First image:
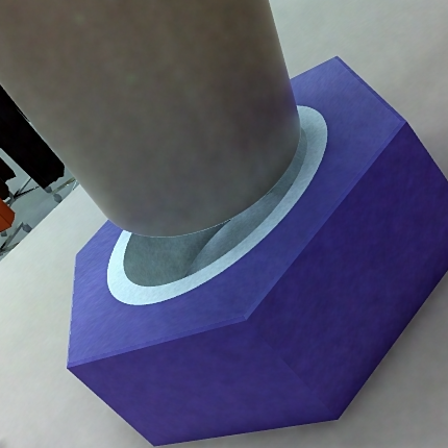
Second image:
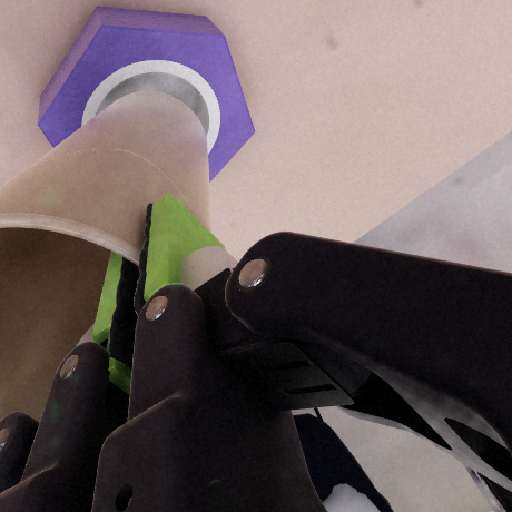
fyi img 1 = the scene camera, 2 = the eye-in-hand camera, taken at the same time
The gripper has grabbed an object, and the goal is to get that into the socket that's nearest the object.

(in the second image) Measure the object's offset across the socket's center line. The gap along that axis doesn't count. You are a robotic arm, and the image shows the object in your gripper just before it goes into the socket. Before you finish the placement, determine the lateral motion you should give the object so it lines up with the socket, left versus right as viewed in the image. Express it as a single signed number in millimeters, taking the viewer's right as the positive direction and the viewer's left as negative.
+4.2 mm
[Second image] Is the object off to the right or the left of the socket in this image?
The left
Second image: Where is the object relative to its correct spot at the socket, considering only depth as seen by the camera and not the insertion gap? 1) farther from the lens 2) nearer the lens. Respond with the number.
1
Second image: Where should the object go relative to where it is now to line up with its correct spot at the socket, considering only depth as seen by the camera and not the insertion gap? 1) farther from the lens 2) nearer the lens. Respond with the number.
2
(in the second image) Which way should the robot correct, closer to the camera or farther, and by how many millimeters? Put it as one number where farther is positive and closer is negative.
-4.0 mm
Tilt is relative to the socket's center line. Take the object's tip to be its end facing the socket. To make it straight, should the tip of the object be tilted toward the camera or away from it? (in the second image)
The tip should be tilted 13.9° toward the camera.
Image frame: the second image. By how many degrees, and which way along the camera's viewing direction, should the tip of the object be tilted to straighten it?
13.9° toward the camera
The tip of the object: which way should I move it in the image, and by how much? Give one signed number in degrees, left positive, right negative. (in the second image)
15.5°
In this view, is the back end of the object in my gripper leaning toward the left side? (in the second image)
Yes
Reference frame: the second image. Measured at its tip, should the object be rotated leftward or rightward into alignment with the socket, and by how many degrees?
Leftward, 15.5°
